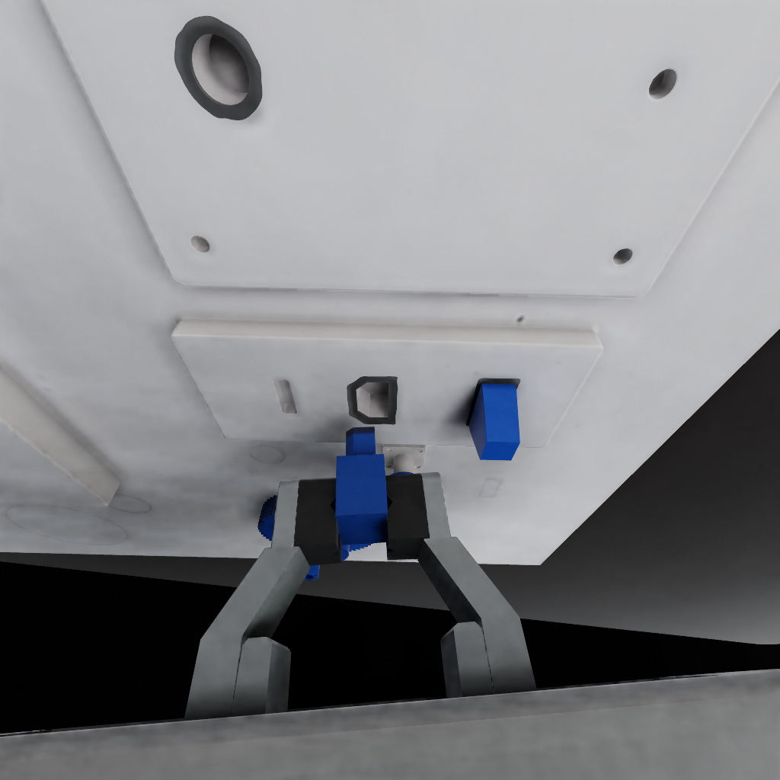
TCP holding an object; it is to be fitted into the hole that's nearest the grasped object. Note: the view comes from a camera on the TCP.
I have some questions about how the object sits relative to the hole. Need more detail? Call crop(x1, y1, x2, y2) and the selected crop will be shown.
crop(230, 330, 470, 570)
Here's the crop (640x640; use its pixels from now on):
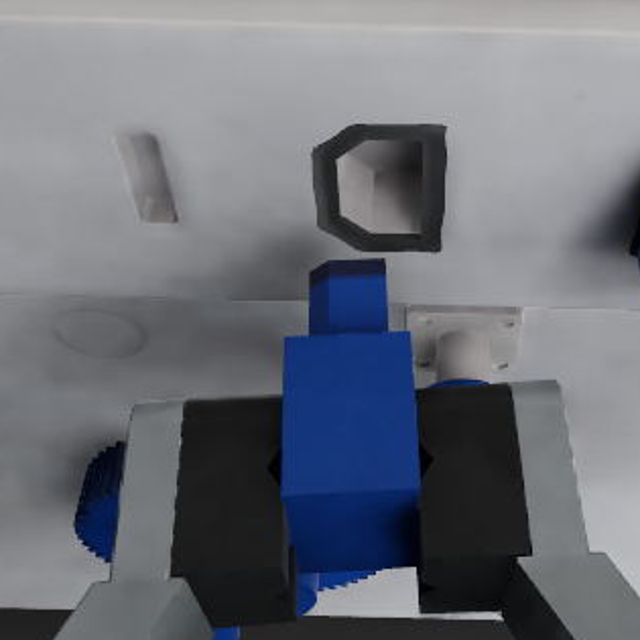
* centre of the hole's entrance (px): (380, 191)
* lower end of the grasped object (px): (349, 301)
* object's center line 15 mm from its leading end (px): (352, 427)
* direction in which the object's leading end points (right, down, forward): [-0.07, -0.77, 0.64]
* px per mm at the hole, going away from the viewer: 5.4
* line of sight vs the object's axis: 58.1°
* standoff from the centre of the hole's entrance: 13.5 mm
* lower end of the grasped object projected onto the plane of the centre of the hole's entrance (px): (357, 206)
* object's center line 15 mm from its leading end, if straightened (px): (339, 425)

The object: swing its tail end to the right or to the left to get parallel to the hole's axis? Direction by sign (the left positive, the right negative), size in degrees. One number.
+4.9

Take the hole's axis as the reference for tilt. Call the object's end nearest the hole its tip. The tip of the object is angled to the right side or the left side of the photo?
It is angled to the left side.

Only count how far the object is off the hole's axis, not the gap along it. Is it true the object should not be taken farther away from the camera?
Yes
